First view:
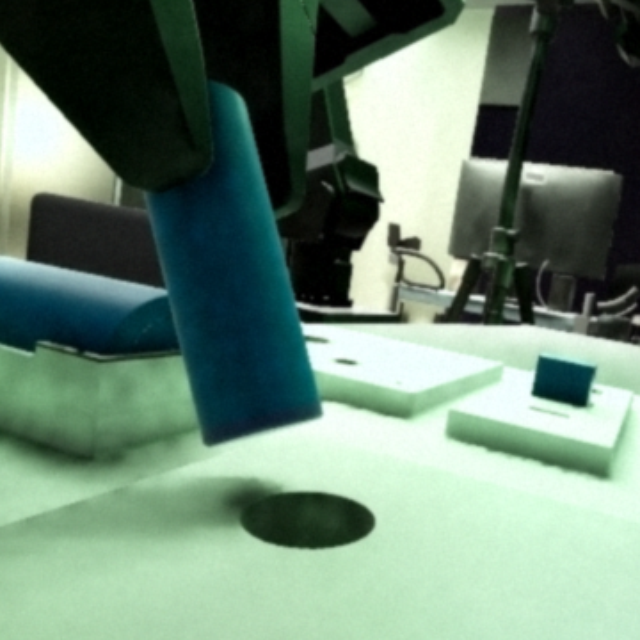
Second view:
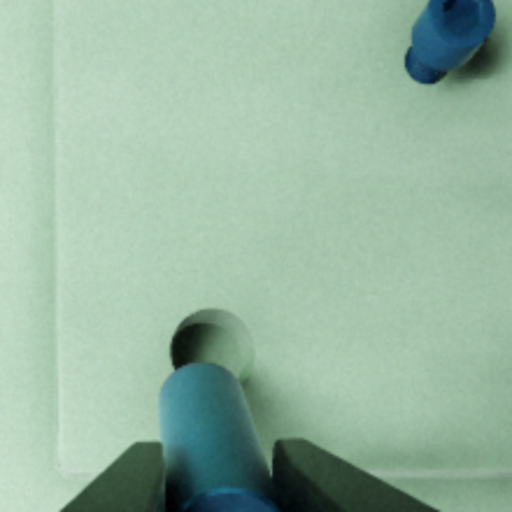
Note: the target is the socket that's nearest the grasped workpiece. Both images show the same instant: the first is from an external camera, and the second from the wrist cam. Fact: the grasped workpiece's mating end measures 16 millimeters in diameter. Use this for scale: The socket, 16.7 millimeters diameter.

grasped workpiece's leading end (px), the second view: (200, 401)
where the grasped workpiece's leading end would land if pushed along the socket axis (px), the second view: (195, 405)
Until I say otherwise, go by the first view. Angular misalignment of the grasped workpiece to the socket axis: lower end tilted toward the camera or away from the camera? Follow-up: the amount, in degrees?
19° toward
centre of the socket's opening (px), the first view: (310, 516)
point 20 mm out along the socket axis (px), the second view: (230, 331)
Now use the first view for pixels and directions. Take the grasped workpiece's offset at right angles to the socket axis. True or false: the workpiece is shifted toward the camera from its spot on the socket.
False
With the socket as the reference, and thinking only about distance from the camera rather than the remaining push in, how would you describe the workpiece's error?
Further from the camera than the target
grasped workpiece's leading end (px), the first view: (266, 432)
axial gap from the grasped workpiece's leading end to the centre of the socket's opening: 8.1 mm
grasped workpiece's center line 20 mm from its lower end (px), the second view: (209, 446)
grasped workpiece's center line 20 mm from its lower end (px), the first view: (234, 297)
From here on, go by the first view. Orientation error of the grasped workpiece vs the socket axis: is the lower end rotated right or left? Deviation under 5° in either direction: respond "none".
right
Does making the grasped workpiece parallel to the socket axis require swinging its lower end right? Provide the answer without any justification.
no
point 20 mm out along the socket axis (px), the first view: (330, 368)
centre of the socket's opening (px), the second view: (213, 350)
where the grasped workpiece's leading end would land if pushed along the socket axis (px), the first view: (259, 486)
